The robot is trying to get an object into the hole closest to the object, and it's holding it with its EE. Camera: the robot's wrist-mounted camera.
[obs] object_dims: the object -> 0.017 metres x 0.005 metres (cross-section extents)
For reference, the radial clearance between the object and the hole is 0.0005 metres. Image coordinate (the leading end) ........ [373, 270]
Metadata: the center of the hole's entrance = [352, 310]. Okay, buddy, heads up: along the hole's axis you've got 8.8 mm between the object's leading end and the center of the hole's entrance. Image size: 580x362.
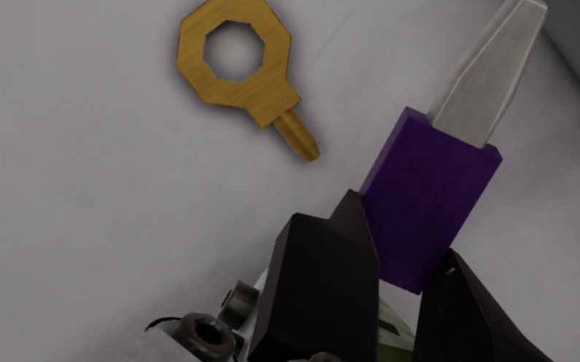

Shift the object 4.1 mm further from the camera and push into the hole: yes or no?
No. Swing the object's tail end 3.6° to the left and 15.2° further from the camera, pivoting on its leading end. Turn it 2.9° clockwise, as seen from its tail end. Then make that move, and slide it straight in.

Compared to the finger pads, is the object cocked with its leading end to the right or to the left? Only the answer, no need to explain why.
Right

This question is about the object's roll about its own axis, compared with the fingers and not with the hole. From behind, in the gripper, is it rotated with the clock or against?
against

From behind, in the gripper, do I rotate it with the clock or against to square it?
with
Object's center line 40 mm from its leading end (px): [492, 66]
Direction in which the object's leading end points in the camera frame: [-0.43, 0.83, 0.34]
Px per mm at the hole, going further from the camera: 1.2
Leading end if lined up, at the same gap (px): [374, 266]
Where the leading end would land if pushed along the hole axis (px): [351, 316]
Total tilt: 15.6°
